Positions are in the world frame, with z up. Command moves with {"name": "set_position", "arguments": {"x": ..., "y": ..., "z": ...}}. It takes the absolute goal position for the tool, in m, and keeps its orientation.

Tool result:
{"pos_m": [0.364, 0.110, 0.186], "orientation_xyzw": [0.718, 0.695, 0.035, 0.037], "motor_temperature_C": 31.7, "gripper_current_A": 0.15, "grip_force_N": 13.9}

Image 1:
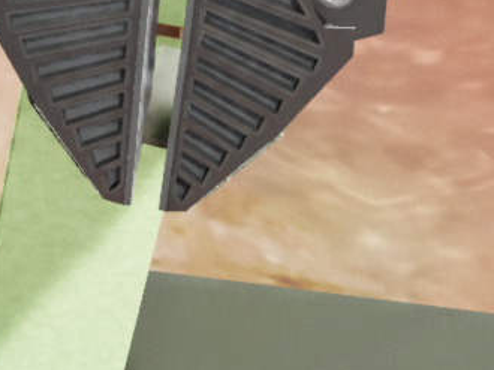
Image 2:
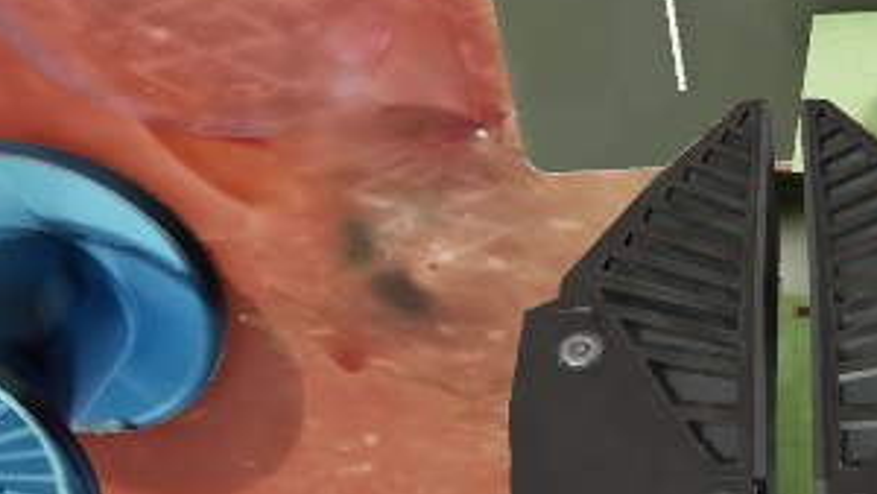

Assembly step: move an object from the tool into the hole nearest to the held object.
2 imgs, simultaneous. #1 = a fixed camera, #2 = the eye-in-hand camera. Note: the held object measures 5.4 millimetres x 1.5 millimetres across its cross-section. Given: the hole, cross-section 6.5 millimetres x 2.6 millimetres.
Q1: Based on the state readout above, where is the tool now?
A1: [0.364, 0.110, 0.186]
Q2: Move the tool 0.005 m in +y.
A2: {"name": "set_position", "arguments": {"x": 0.364, "y": 0.115, "z": 0.186}}
